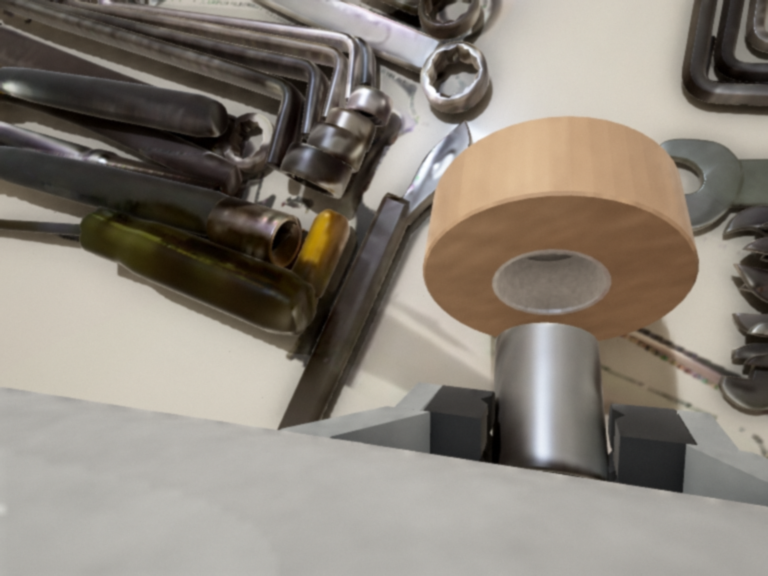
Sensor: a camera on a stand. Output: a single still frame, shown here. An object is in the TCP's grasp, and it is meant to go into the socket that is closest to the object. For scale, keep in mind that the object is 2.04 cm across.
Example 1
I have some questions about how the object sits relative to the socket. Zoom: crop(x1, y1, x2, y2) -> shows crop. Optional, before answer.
crop(350, 190, 700, 540)
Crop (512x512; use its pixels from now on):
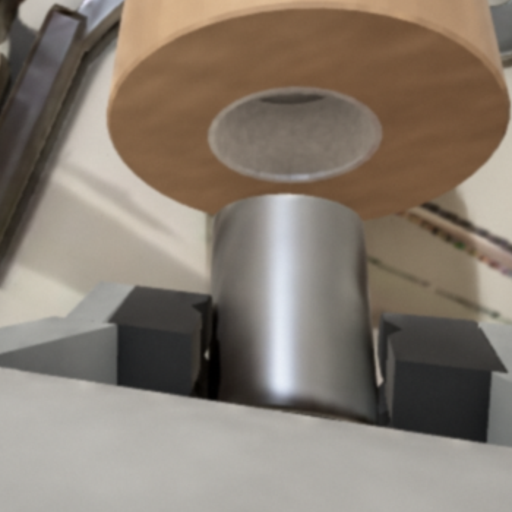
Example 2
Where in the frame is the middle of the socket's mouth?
(291, 139)
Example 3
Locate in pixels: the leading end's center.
(285, 224)
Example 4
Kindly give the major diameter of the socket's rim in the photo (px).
160 px
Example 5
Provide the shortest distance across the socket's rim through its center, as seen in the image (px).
88 px
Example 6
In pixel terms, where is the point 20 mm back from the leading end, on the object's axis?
(289, 371)
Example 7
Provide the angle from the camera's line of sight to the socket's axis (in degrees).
55.2°
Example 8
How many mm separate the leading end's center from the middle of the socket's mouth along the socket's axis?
17.0 mm
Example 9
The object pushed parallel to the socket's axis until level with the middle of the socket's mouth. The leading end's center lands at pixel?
(284, 125)
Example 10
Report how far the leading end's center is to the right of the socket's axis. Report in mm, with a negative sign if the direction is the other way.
-1.0
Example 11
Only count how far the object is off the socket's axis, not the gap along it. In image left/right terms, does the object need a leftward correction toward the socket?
No
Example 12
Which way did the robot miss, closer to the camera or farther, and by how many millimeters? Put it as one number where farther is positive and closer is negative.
-3.8 mm
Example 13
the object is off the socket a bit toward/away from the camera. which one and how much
toward, 3.8 mm
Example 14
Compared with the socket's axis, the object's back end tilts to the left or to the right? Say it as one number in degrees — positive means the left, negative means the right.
-0.7
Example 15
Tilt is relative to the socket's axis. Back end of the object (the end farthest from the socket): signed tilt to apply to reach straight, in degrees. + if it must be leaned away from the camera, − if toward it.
-5.2°
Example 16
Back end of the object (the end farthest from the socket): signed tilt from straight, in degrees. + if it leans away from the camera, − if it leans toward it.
5.2°
